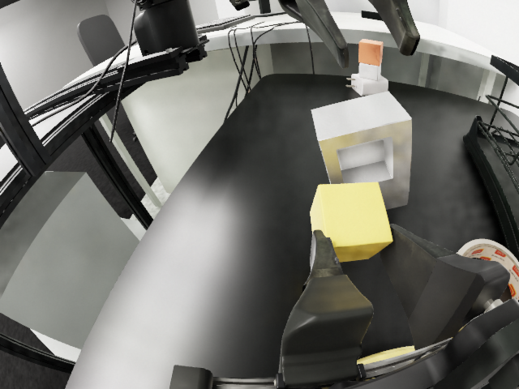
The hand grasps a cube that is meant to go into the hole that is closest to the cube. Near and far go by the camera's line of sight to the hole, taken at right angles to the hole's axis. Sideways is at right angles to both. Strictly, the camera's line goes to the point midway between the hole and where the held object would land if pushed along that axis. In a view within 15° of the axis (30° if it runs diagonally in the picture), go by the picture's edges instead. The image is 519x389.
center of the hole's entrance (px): (367,164)
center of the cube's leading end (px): (342,197)
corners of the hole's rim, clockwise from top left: (335,149), (392,136), (393,178), (344,189)
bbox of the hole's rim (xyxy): [335, 136, 393, 189]
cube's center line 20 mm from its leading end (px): (348,229)
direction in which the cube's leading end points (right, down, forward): [-0.03, -0.88, 0.48]
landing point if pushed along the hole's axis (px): (335,168)
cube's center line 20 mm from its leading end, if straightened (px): (347,225)
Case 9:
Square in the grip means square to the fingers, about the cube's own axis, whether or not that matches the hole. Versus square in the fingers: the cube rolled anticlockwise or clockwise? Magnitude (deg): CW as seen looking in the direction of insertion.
1 degree anticlockwise
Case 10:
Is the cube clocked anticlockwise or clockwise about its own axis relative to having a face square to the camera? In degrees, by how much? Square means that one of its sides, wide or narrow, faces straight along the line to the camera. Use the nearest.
20 degrees clockwise
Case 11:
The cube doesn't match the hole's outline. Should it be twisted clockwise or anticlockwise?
anticlockwise
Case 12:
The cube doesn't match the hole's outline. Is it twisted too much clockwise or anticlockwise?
clockwise
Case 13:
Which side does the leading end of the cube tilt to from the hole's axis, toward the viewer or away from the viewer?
toward
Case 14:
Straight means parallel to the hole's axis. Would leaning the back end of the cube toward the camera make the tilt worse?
No
